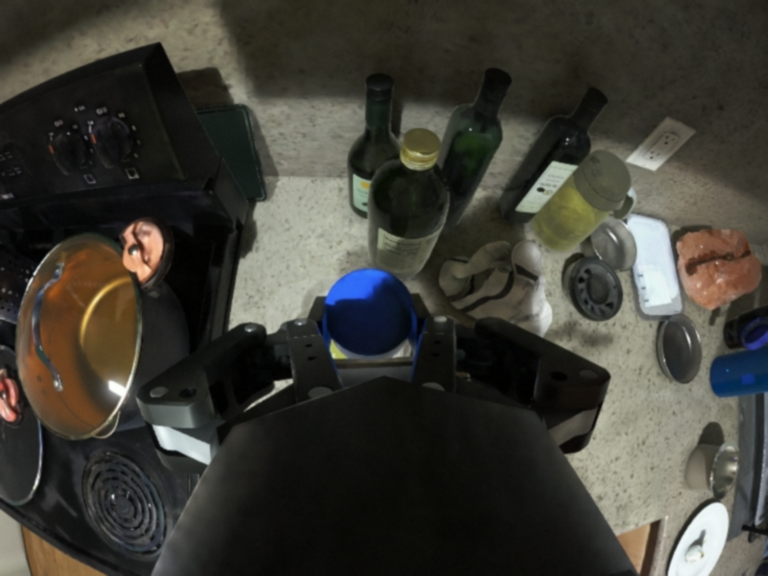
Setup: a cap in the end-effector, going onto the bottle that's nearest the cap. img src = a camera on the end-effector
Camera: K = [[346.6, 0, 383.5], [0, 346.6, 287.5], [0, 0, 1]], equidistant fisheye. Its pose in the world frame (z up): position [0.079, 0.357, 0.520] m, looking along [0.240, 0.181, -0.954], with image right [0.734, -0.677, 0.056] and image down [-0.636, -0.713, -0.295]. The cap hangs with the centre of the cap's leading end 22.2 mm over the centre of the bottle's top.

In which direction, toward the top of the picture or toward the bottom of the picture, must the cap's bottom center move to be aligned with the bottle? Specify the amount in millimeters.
up, 14.7 mm
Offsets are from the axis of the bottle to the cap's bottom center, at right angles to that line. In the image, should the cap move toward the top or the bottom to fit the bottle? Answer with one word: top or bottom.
top
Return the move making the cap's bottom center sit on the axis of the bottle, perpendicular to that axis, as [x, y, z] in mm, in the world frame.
[-7.2, 26.7, 0.0]
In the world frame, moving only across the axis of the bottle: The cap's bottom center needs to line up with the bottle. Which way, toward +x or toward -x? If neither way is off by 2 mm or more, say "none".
-x
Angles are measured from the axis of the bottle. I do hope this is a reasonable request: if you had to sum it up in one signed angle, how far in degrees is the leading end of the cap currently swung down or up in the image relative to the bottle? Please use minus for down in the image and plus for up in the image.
-4°
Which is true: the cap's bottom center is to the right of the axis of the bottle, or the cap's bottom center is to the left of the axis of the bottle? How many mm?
right, 23.4 mm
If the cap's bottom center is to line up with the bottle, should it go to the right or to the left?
left
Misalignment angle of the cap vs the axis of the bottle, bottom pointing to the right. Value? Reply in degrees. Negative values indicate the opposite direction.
1
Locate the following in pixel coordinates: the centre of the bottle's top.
(330, 307)
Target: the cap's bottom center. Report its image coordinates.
(369, 325)
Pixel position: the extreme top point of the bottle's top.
(331, 278)
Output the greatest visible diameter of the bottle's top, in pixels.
60 px
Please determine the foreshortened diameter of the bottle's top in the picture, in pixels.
57 px
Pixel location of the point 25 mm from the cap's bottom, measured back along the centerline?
(369, 310)
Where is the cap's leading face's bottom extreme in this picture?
(369, 364)
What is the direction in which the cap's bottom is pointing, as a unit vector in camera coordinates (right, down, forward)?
[-0.04, 0.36, 0.93]
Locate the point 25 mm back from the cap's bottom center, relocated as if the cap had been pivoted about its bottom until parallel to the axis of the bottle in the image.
(370, 314)
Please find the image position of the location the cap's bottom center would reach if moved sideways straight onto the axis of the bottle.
(326, 297)
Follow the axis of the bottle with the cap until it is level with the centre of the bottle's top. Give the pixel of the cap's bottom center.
(369, 332)
